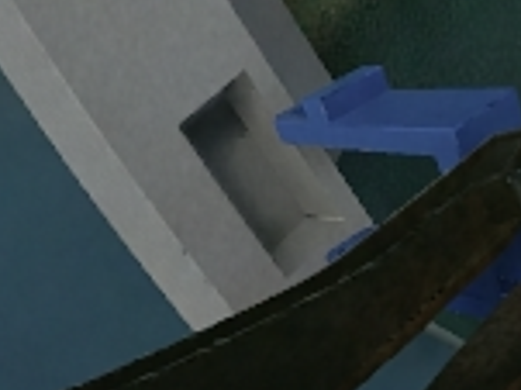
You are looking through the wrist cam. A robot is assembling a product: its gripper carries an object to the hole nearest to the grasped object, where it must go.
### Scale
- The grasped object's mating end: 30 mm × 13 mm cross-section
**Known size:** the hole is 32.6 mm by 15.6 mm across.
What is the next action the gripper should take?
Swing the object's back end 4° up in the image, pivoting on its leading end. Twist it 13° counterclockwise, as seen from its back end. Move the object 1.1 mm up in the image and 10.9 mm towards the camera. Then push it straight in.

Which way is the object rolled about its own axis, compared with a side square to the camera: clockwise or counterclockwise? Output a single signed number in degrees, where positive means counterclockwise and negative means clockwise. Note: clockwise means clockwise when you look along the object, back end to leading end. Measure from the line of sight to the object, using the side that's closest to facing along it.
34

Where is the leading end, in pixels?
(324, 184)

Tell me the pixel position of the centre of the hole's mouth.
(265, 176)

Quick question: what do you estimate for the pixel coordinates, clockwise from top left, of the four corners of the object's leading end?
(268, 118), (321, 90), (375, 243), (327, 275)

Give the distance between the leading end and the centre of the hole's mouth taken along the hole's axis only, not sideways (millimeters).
1.5

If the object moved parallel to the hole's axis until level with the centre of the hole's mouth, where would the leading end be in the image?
(319, 184)
